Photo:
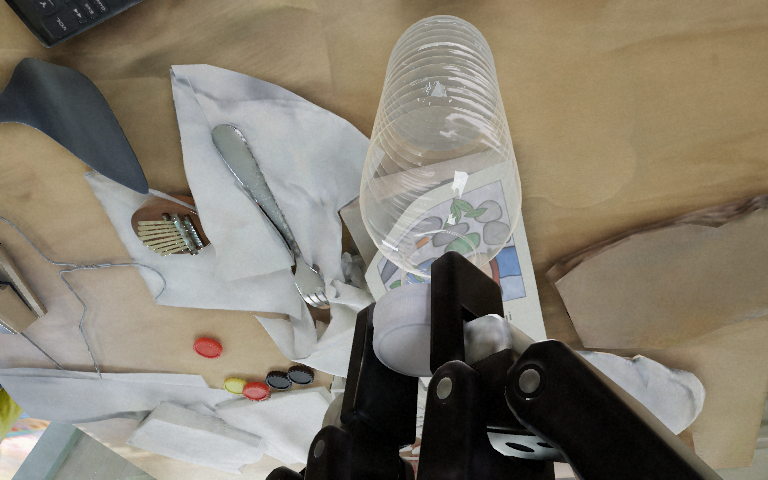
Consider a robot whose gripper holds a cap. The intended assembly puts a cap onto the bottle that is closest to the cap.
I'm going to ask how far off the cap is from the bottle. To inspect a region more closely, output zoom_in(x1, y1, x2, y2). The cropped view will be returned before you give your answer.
zoom_in(330, 150, 520, 340)
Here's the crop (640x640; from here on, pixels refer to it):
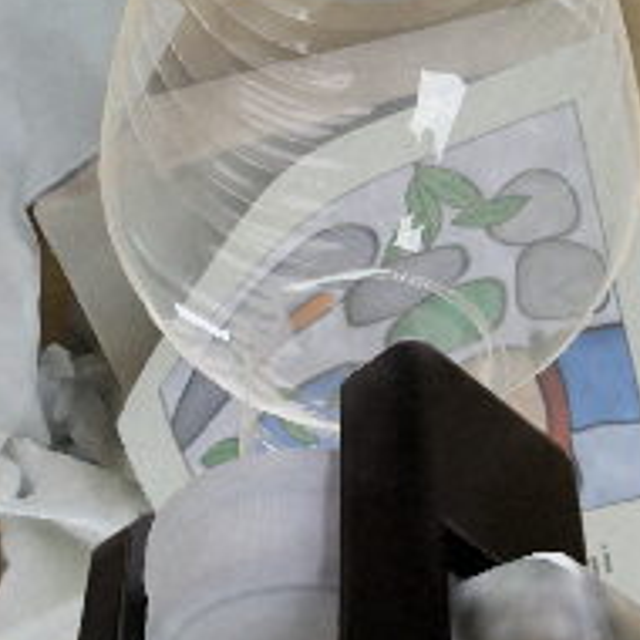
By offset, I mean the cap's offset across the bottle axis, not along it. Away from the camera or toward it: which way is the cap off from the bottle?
toward
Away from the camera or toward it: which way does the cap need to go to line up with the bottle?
away
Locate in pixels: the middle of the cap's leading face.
[313, 560]
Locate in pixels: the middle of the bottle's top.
[366, 387]
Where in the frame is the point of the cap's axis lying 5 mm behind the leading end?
[312, 608]
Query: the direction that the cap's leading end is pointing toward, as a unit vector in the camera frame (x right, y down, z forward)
[0.08, -0.66, 0.75]
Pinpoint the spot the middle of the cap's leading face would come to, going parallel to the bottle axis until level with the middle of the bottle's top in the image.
[321, 365]
